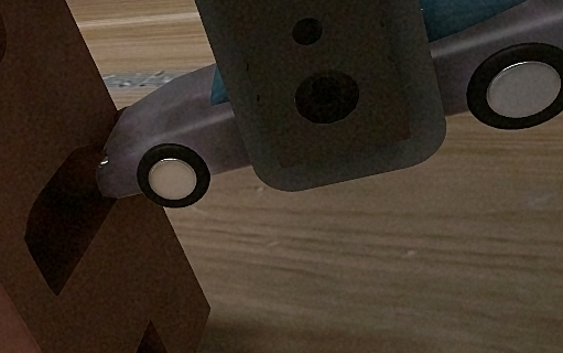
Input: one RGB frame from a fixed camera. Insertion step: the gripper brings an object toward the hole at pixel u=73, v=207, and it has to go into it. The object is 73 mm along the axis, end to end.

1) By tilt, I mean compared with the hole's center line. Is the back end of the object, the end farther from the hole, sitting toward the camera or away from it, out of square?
Away from it

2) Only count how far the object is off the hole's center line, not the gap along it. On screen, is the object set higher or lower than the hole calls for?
higher

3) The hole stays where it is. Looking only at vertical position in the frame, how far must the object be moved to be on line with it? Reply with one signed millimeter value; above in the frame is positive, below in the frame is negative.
-8 mm

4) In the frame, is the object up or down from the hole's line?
It's up from the line in the frame.

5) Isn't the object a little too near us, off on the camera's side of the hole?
No

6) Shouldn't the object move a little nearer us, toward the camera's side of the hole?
Yes

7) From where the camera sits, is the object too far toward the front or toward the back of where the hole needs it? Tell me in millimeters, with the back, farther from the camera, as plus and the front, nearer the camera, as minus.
+11 mm

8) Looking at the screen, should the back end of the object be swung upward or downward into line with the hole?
downward
